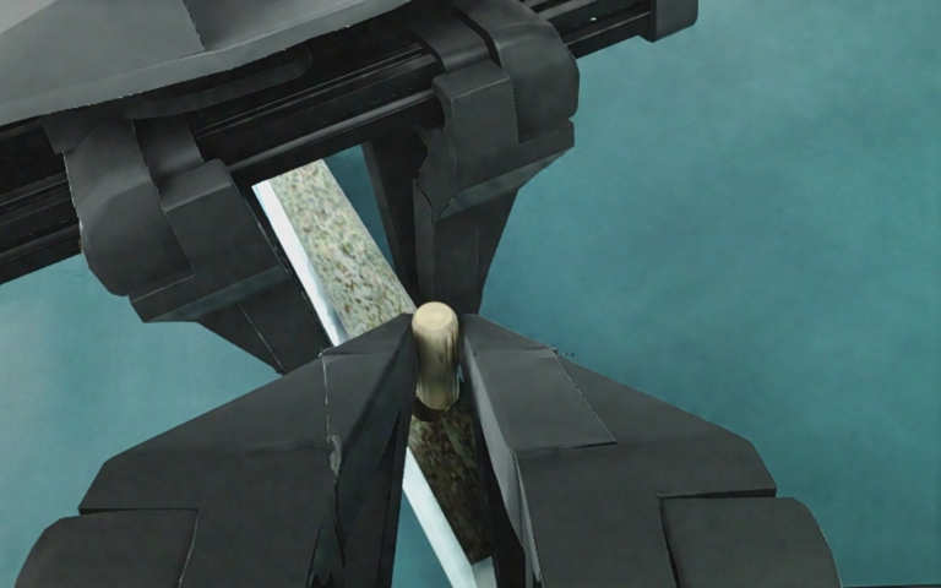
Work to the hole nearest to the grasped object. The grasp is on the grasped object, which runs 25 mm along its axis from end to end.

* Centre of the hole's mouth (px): (431, 404)
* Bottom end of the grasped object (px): (438, 397)
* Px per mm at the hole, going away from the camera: 4.0
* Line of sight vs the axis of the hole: 40 degrees
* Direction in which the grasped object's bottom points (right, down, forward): [0.00, 0.66, 0.75]
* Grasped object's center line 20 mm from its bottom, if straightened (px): (419, 325)
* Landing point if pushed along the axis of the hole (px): (439, 401)
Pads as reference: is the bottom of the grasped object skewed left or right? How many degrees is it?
0 degrees
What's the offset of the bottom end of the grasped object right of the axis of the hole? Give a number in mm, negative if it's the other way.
2
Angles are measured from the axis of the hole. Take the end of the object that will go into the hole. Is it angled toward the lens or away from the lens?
Away from the lens
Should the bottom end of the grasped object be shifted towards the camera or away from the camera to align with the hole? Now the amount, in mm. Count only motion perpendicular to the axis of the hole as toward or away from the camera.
0 mm
